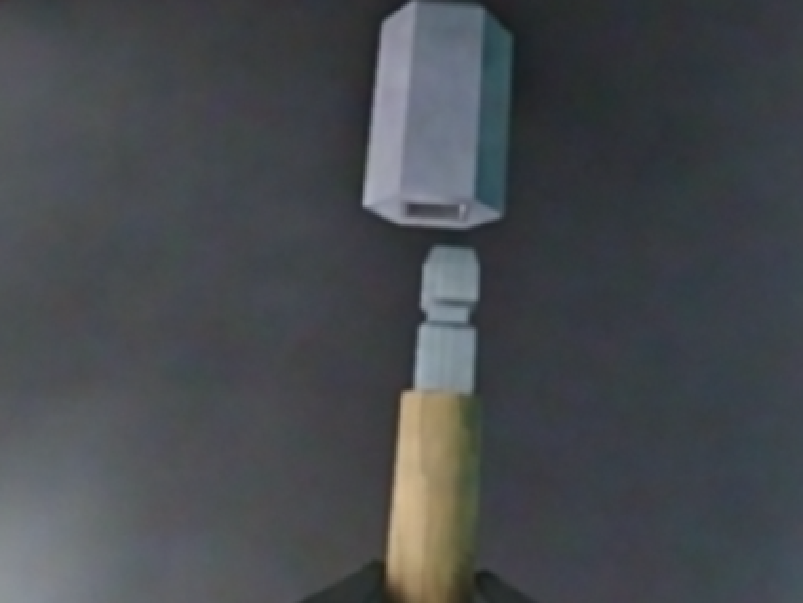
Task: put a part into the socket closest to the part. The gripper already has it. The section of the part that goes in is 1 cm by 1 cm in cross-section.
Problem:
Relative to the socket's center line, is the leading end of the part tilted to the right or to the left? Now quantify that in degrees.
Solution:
0°
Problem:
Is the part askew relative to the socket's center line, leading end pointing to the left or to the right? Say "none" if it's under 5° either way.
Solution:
none
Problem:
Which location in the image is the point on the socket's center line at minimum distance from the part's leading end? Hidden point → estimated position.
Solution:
[431, 254]
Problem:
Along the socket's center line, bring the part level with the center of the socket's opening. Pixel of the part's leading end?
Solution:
[455, 208]
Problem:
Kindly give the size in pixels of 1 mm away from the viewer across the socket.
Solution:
1.3
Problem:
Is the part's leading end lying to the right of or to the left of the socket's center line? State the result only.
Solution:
right
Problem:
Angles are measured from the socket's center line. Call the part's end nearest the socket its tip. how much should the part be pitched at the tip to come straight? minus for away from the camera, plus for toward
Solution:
+3°
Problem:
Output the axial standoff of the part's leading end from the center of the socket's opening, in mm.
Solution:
9
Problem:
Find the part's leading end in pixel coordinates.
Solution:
[452, 252]
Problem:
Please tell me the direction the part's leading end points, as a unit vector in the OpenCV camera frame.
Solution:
[0.04, -0.90, 0.44]
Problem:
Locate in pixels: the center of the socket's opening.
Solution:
[434, 211]
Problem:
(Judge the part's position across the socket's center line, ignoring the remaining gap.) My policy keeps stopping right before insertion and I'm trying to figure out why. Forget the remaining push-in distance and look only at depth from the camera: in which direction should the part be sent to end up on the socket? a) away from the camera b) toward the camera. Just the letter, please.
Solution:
a
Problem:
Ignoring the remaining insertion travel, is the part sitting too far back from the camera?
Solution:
No.
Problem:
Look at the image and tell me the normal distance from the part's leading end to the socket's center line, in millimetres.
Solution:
5
